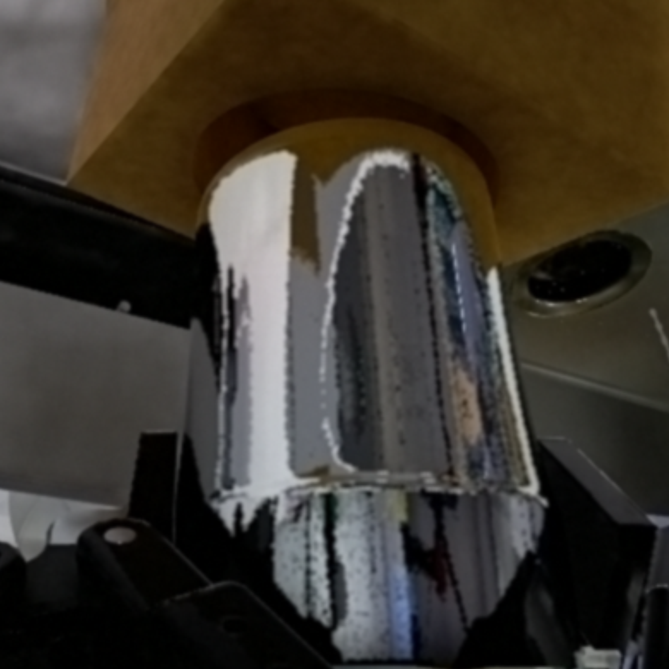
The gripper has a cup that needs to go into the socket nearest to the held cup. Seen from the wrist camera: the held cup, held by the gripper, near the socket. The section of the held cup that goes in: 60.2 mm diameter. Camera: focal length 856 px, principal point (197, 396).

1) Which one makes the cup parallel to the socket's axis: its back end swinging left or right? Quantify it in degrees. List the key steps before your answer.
Leading end at (337, 196)
50 mm back along its center line: (351, 428)
If it were straight, that would be at (304, 428)
The difference has a component of 46.6 px right
At about 5.4 px/mm, that's 46.6 / 5.4 = 8.6 mm
Its back end leans asin(8.6 / 50) = 10° that way, so its leading end points left
=> 10° left

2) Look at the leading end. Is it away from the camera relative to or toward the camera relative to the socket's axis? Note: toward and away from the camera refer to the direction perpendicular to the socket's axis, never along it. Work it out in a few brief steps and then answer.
Leading end at (337, 196), socket at (340, 186)
Gap along the axis ≈ 5.3 mm
Pushed straight in, it lands at (341, 174)
Its miss has a component of 12.5 px toward the camera
Scale that way ≈ 2.61 px/mm
Offset = 12.5 / 2.61 = 4.8 mm
=> Toward

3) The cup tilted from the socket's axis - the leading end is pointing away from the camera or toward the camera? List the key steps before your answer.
If it were straight, the cup would be seen about 59° from end-on
It's seen about 57° from end-on
Its back end leans 59 - 57 = 2° toward the camera, so its leading end points away from the camera
=> Away

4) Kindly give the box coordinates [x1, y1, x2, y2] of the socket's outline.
[190, 87, 501, 258]

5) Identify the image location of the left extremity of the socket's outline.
(191, 170)

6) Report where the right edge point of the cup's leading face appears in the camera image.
(470, 192)

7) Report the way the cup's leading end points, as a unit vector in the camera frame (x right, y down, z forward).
[0.01, -0.94, 0.35]
